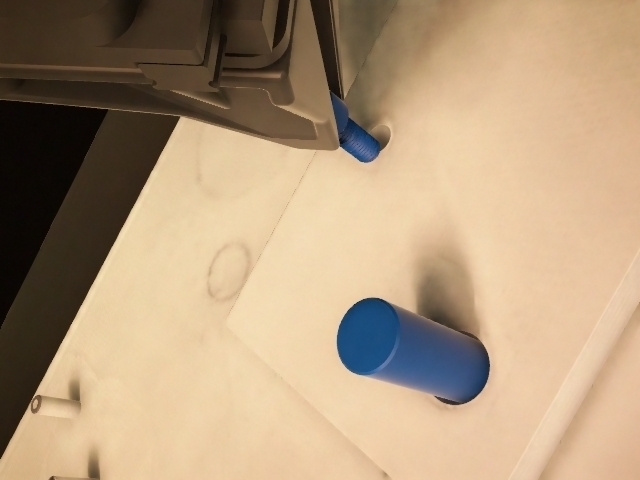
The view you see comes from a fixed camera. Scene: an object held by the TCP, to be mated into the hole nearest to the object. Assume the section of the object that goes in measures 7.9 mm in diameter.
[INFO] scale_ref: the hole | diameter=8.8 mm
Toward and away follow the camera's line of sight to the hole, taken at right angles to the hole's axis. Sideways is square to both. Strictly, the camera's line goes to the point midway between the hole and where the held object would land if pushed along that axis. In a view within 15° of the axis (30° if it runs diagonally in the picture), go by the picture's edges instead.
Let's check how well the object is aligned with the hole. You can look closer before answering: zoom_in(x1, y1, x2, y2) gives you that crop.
zoom_in(330, 90, 430, 190)
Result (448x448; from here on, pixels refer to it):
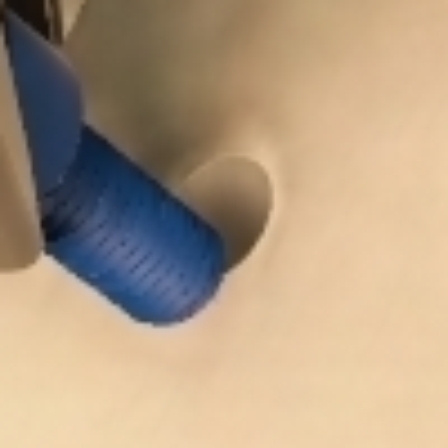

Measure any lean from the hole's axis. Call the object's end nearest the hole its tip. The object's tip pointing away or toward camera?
away

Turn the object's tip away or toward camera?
toward

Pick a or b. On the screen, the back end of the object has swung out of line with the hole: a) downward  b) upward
b

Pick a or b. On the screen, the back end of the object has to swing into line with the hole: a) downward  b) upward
a
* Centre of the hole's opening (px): (214, 217)
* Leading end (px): (174, 273)
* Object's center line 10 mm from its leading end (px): (91, 209)
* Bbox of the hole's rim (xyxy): [160, 155, 269, 278]
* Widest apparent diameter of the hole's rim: 135 px
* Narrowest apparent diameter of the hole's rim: 93 px
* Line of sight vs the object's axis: 42 degrees
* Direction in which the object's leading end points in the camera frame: [0.58, 0.30, 0.75]
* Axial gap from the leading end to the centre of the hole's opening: 1.6 mm
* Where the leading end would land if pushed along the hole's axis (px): (188, 283)
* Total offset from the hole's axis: 4.8 mm
